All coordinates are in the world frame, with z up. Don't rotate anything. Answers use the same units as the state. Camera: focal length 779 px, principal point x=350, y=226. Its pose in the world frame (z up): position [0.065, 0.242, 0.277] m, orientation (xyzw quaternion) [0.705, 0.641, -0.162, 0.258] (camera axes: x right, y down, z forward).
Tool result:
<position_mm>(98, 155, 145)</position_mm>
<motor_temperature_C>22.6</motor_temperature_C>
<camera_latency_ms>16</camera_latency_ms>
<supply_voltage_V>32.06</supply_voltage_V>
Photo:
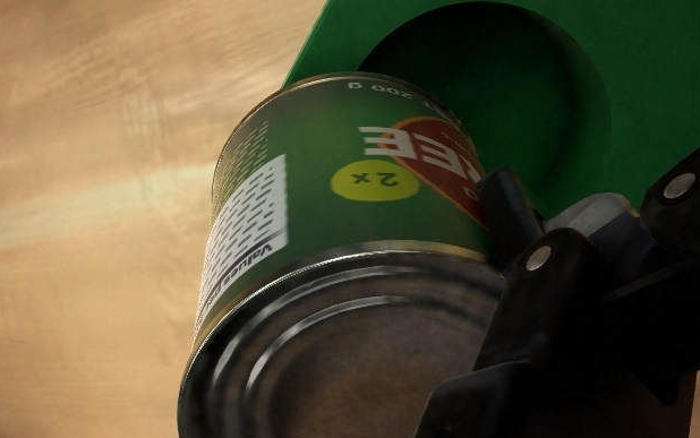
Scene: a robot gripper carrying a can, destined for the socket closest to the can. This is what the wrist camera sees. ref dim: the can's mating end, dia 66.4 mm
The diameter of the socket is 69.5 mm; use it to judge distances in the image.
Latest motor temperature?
22.6 C

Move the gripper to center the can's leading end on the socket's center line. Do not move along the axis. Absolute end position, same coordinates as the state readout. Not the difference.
(90, 183, 129)
